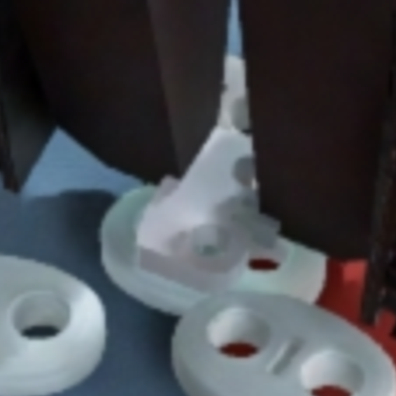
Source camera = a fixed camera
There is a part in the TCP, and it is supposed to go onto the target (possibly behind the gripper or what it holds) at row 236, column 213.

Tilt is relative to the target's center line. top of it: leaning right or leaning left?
right
